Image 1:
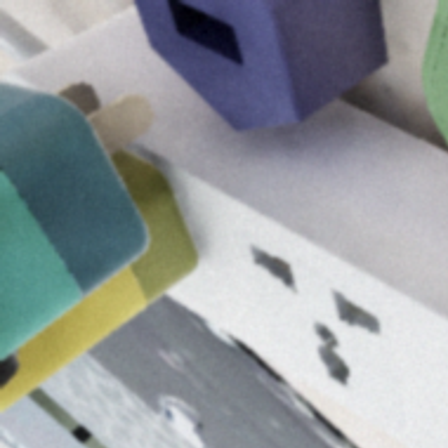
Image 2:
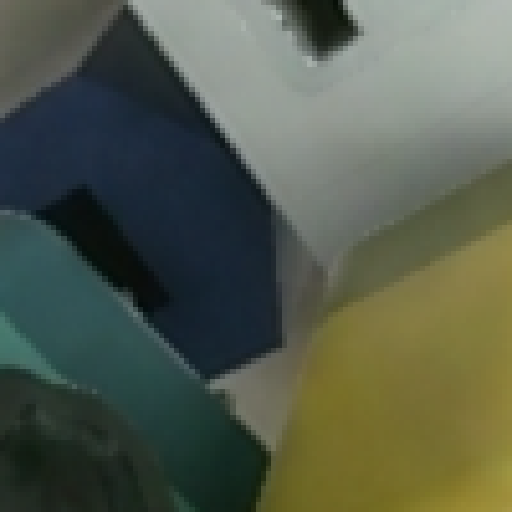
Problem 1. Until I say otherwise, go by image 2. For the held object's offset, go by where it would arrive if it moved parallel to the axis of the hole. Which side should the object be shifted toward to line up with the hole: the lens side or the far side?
the far side
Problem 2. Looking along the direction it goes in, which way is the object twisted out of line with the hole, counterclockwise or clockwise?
It's twisted 12° counterclockwise out of line.
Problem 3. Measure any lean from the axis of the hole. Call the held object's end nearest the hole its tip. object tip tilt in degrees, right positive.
5
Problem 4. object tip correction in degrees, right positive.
-5
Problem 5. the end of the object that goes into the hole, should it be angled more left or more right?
left
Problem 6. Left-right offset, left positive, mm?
-9.3 mm
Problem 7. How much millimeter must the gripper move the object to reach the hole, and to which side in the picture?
9.3 mm to the left
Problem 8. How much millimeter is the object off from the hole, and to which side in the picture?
9.3 mm to the right
